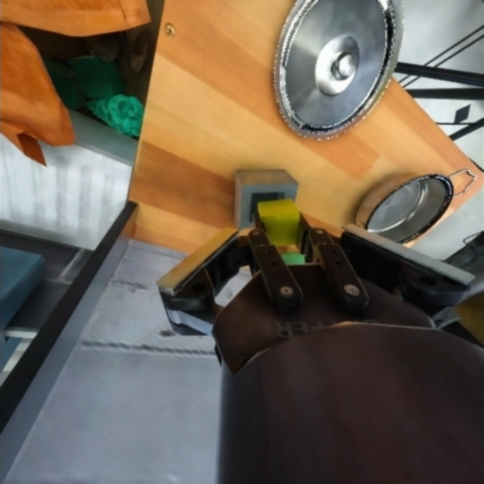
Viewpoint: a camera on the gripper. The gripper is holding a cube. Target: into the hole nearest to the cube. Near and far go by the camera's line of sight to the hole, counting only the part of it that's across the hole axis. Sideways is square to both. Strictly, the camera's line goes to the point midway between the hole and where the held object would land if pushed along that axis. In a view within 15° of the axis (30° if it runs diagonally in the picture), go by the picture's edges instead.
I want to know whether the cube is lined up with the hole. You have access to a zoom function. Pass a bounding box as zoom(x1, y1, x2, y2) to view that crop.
zoom(230, 150, 330, 250)
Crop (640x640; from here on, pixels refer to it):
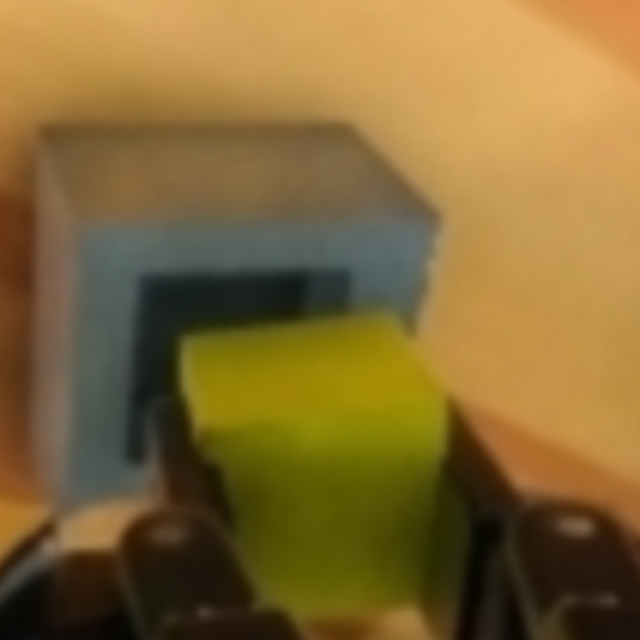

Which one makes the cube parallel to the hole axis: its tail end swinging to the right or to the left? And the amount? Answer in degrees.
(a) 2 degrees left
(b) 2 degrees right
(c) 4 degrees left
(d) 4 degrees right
d

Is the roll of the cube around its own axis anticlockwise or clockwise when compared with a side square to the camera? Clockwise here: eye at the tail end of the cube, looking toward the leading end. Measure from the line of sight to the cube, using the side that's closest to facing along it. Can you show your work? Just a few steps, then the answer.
Across its leading end, its midline runs from (186, 430) to (392, 406)
Square to the camera, that would run from (192, 455) to (388, 380)
So it's rolled about 16° clockwise
So: Clockwise

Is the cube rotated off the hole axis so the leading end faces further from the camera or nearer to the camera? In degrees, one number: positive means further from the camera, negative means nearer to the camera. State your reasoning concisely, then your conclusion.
If it were straight, the cube would be seen about 35° from end-on
It's seen about 27° from end-on
Its tail end leans 35 - 27 = 8° nearer to the camera, so its leading end points further from the camera
So: 8

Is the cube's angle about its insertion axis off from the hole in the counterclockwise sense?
Yes.

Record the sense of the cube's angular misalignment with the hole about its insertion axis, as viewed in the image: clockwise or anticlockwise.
anticlockwise

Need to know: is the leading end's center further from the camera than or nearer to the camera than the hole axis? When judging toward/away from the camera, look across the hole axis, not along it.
Further

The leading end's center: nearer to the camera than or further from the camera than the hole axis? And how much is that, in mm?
6.5 mm further
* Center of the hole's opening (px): (234, 371)
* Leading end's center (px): (288, 418)
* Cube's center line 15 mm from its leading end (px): (306, 467)
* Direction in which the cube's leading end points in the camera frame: [-0.01, -0.55, 0.84]
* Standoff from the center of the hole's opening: 7.6 mm
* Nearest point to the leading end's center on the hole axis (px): (247, 397)
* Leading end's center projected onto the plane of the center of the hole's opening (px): (274, 392)
